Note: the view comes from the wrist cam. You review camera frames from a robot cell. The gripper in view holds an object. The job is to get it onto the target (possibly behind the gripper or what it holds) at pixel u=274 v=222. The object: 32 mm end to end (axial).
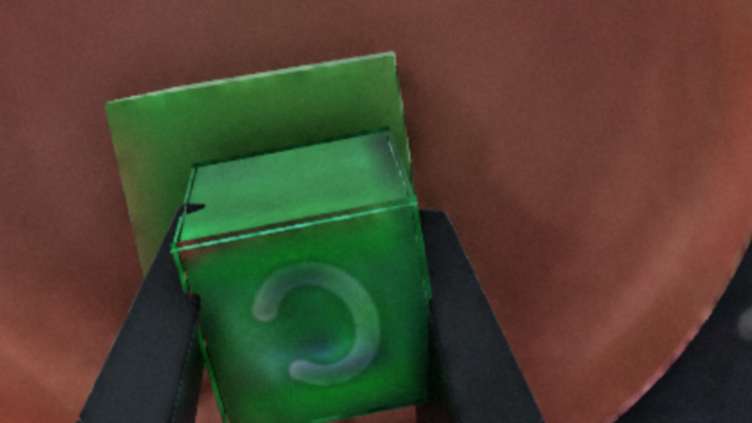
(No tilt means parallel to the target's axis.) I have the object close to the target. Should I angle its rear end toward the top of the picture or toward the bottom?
Top

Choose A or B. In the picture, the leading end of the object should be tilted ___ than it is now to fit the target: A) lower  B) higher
A

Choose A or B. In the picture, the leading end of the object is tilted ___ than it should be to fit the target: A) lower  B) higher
B

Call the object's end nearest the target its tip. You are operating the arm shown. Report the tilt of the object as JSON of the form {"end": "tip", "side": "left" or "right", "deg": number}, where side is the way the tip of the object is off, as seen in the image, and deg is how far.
{"end": "tip", "side": "left", "deg": 6}

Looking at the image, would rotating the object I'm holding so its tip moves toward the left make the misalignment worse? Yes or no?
Yes

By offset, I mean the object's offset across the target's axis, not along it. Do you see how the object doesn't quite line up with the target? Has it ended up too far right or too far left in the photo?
It's ended up too far right.

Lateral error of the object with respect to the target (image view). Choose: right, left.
Right
